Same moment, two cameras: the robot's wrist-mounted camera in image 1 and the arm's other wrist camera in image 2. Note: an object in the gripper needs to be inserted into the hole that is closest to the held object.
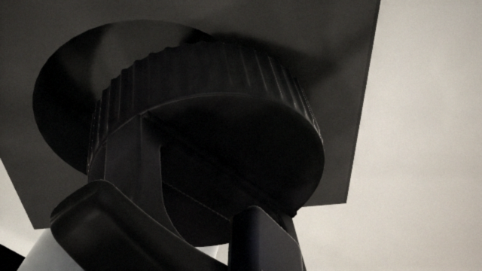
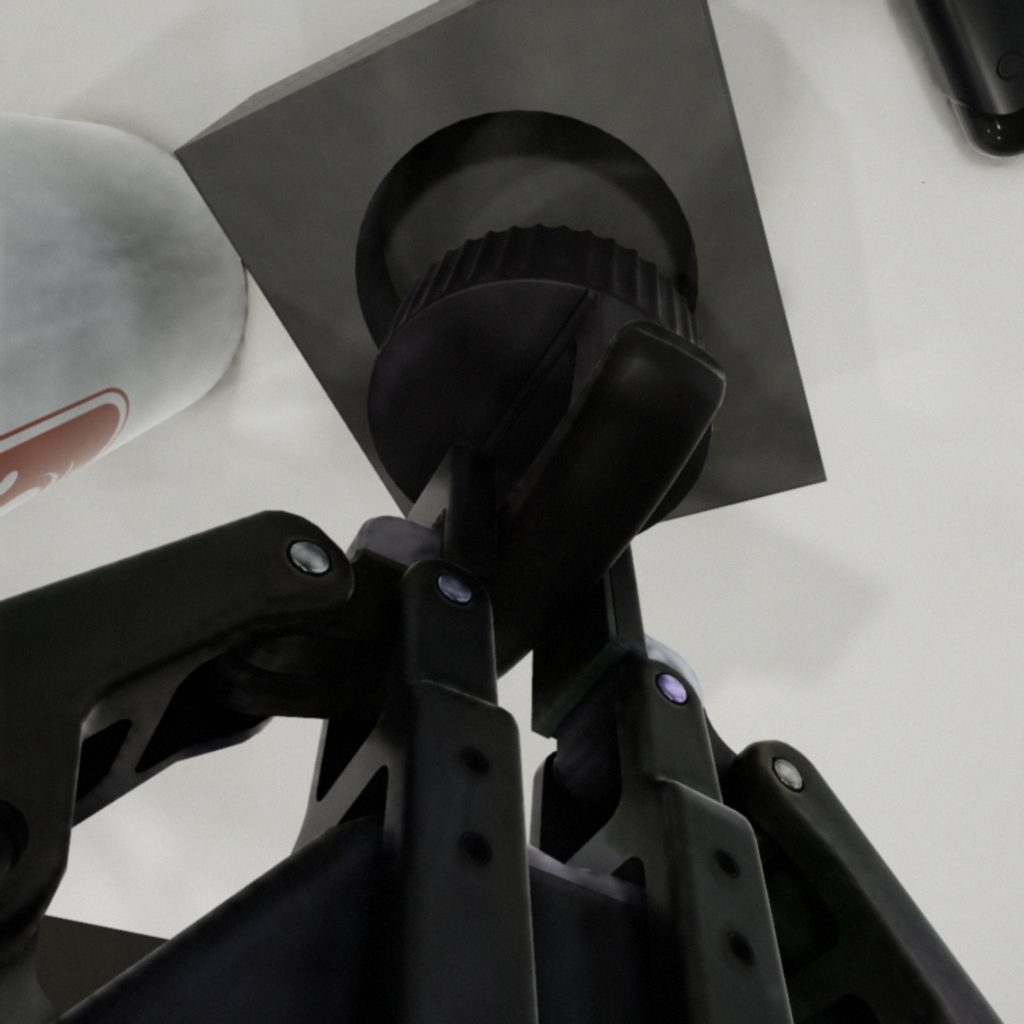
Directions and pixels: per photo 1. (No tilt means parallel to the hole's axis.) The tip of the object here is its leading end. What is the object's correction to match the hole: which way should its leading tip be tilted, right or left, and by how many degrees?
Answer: Right, 4 degrees
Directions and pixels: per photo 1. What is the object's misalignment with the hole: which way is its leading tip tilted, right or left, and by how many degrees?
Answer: Left, 4 degrees
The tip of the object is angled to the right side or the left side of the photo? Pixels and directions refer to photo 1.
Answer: It is angled to the left side.
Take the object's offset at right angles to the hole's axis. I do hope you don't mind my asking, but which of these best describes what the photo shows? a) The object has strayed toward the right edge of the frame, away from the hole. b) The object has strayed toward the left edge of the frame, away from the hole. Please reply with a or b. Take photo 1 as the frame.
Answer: a
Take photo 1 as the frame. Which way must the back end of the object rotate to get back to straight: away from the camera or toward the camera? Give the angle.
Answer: Toward the camera, 2°
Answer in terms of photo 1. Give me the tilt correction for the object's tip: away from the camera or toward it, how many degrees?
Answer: Away from the camera, 2°
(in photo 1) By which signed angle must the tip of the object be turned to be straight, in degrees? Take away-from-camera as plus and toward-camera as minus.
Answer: +2°
